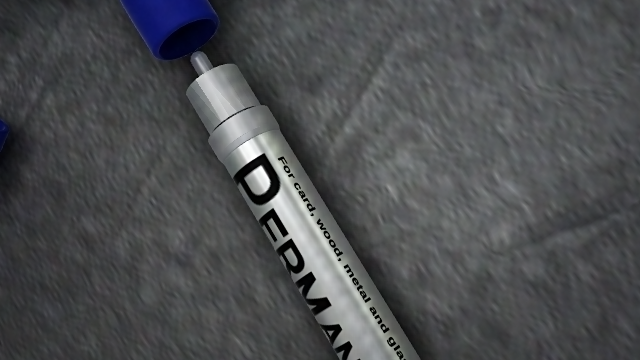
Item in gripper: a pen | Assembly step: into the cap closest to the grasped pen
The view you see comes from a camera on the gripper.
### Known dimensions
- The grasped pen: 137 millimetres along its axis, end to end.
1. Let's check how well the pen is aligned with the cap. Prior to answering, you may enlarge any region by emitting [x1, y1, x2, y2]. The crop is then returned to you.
[80, 0, 340, 260]
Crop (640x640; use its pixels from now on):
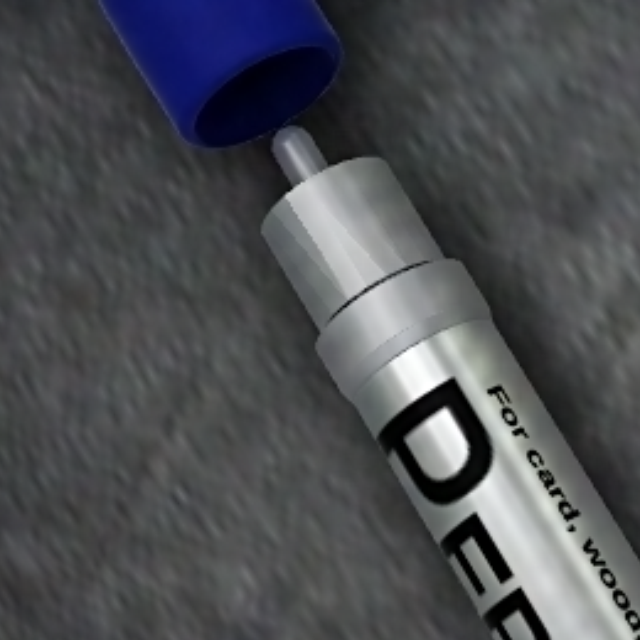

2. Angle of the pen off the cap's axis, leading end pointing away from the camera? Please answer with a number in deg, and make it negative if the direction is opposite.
1

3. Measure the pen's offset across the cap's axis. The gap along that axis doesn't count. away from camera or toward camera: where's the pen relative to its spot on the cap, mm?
away from camera, 2 mm

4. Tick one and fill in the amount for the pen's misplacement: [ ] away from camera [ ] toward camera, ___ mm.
Away from camera, 2 mm
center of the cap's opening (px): (265, 97)
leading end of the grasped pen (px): (283, 129)
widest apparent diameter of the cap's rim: 159 px
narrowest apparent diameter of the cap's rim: 65 px
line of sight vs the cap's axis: 67°
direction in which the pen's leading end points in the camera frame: [-0.52, -0.84, 0.16]
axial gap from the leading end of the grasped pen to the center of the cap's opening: 3 mm
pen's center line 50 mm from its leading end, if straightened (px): (574, 601)
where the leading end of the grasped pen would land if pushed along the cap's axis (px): (267, 104)
